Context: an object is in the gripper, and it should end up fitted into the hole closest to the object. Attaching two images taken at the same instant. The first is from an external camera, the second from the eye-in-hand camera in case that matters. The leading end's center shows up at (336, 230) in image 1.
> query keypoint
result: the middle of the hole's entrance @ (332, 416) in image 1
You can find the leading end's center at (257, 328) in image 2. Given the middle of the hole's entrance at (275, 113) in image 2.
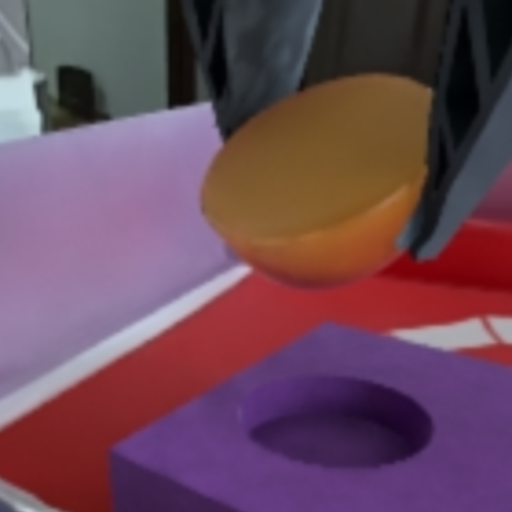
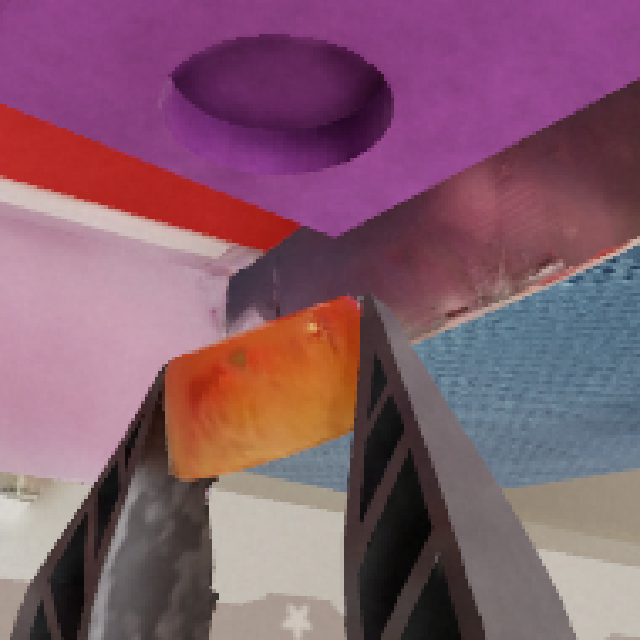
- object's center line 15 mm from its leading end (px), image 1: (315, 160)
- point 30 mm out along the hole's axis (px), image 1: (350, 273)
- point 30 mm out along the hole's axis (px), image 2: (269, 276)
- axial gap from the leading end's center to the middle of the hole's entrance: 37 mm
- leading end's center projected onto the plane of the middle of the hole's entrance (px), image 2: (267, 123)
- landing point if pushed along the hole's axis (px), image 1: (317, 412)
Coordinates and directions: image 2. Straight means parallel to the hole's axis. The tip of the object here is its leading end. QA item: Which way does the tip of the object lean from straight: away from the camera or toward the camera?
The tip leans 23° toward the camera.
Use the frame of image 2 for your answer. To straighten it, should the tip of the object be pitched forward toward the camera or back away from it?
The tip should be pitched back away from the camera.
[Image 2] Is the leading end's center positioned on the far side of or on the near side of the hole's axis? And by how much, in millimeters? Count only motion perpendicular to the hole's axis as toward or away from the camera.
far side, 3 mm
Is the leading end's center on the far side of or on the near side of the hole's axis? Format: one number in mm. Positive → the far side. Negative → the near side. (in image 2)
3
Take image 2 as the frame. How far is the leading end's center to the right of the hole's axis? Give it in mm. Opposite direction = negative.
-1
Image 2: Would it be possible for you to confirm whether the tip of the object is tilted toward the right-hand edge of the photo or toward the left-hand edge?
It is tilted toward the left-hand edge.
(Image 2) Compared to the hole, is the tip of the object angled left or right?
Left.
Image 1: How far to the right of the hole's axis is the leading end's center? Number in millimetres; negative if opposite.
-3
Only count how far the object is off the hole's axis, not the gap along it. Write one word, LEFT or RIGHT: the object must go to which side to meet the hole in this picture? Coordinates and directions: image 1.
RIGHT
